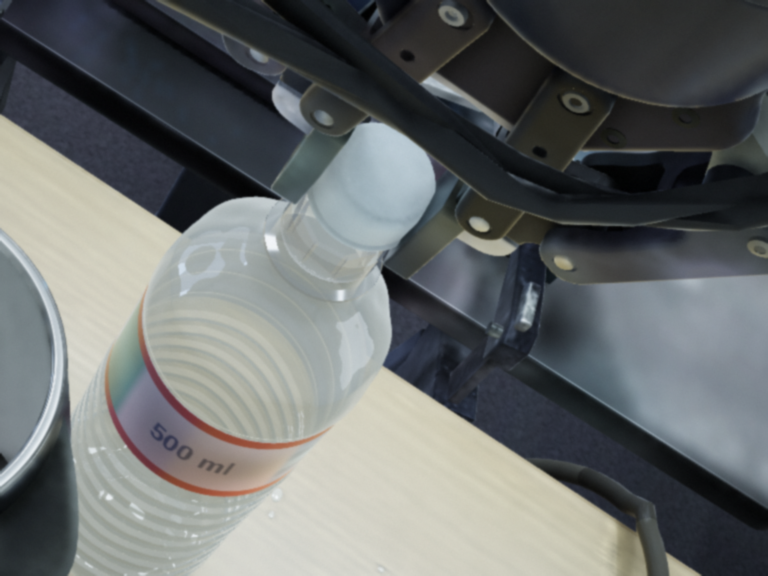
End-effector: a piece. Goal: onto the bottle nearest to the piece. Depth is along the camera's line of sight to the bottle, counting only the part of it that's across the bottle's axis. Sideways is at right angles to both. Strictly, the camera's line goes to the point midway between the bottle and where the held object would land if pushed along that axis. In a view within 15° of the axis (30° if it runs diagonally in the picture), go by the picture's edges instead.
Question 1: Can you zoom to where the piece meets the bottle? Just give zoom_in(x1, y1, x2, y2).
zoom_in(270, 120, 450, 300)
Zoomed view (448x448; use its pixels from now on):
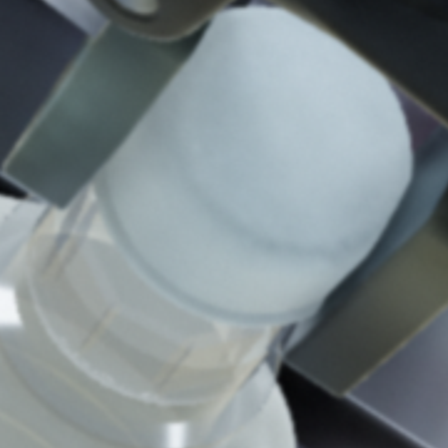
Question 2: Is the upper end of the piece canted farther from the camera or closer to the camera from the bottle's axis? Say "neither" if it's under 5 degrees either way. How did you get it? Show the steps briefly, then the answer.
Bottom at (235, 184)
10 mm back along its center line: (274, 144)
If it were straight, that would be at (279, 127)
The difference has a component of 15.2 px closer to the camera
At about 8.05 px/mm, that's 15.2 / 8.05 = 1.9 mm
Its upper end leans asin(1.9 / 10) = 11° that way, so its bottom points farther from the camera
Final answer: closer
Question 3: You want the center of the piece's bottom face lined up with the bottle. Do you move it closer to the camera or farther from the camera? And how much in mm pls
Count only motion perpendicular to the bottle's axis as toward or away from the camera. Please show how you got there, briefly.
Bottom at (235, 184), bottle at (181, 250)
Gap along the axis ≈ 4.0 mm
Pushed straight on, it lands at (219, 206)
Its miss has a component of 57.5 px farther from the camera
Scale that way ≈ 8.06 px/mm
Offset = 57.5 / 8.06 = 7.1 mm
Final answer: closer, 7.1 mm
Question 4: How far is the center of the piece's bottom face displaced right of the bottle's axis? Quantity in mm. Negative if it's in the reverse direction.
0.4
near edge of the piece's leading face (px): (153, 291)
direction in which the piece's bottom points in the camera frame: [-0.37, 0.31, 0.88]
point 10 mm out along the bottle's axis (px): (223, 193)
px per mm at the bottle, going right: 10.7
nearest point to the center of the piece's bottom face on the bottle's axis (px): (197, 228)
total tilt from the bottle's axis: 11 degrees
